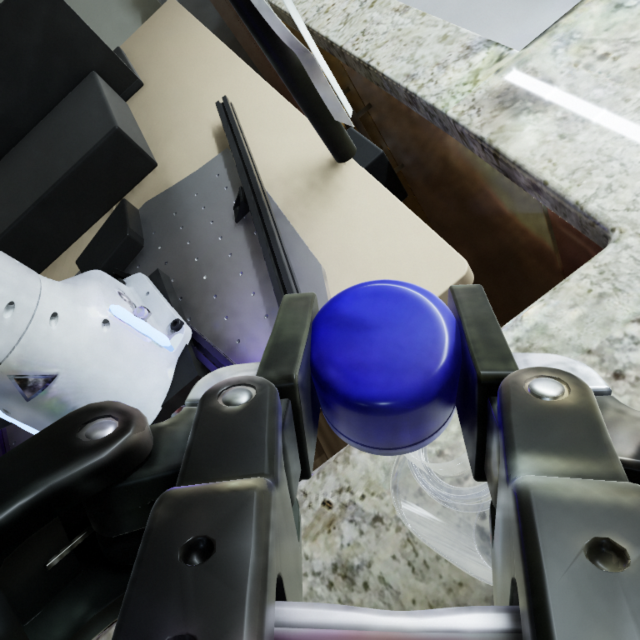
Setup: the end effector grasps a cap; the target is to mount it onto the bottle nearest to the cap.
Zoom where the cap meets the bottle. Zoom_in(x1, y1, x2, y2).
zoom_in(280, 280, 570, 570)
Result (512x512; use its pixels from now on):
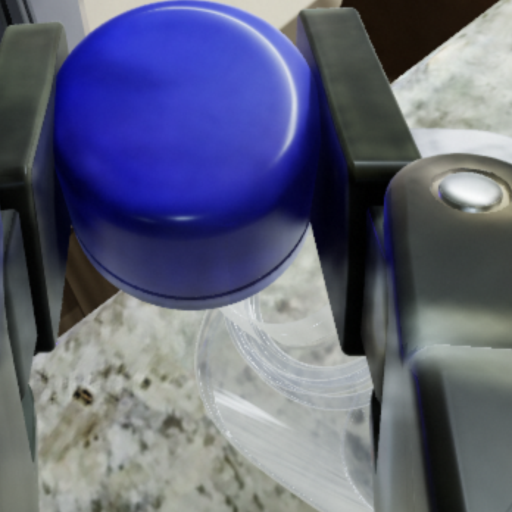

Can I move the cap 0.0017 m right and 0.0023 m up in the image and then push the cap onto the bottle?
Not yet. Tilt the cap's top 21° left, pivoting on its bottom. Then make that move, and slide it straight on.

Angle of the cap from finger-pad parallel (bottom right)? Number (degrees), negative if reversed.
1
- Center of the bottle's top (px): x=278, y=253
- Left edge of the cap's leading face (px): x=70, y=201
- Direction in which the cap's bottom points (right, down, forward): [0.15, 0.56, 0.82]
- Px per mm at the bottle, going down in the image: 6.2
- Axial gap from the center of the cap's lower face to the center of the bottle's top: 0.0306 m
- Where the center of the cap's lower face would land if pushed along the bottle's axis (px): x=269, y=269
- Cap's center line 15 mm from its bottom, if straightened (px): x=137, y=145
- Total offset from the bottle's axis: 0.0029 m
